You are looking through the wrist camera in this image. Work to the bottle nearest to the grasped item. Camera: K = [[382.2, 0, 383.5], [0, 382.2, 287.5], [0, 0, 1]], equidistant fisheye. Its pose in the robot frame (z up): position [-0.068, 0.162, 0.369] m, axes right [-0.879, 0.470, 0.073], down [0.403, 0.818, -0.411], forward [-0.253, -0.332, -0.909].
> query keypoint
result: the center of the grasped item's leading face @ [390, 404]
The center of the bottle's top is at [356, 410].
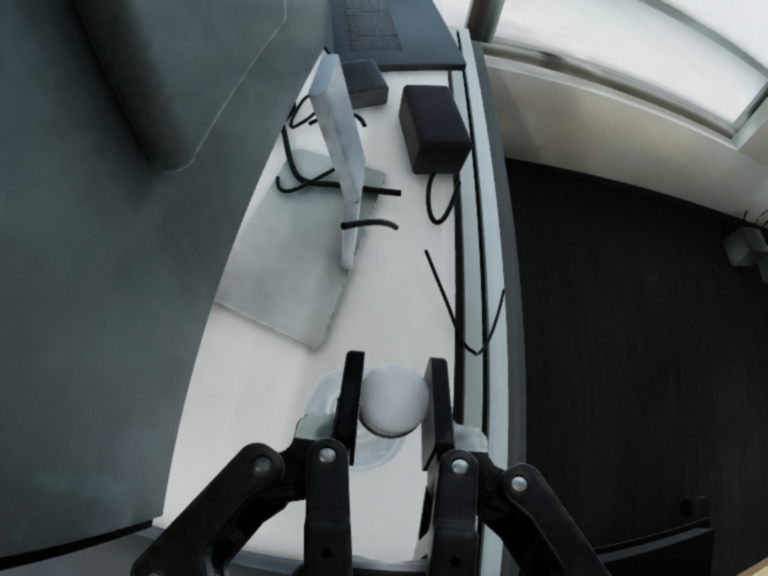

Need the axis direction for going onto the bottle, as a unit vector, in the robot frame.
[0.00, 0.00, -1.00]
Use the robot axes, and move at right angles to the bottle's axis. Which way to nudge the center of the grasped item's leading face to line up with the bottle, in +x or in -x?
+x
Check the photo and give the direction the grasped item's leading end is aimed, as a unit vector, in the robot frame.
[0.01, 0.01, -1.00]
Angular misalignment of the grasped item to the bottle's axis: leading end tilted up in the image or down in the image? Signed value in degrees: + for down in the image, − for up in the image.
1
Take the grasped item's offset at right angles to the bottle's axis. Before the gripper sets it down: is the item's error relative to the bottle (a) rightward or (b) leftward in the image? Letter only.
a
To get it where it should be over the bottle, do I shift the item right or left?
left
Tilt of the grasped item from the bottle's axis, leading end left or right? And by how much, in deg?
0 degrees
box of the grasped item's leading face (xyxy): [355, 370, 425, 438]
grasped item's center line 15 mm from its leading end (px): [394, 398]
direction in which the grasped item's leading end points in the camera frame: [-0.07, 0.42, 0.90]
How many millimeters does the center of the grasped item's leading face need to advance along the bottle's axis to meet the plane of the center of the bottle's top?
Can't tell exactly when looking along the axis: about 13 to 31 mm. A look from the side would settle it.
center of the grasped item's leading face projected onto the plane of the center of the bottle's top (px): [385, 410]
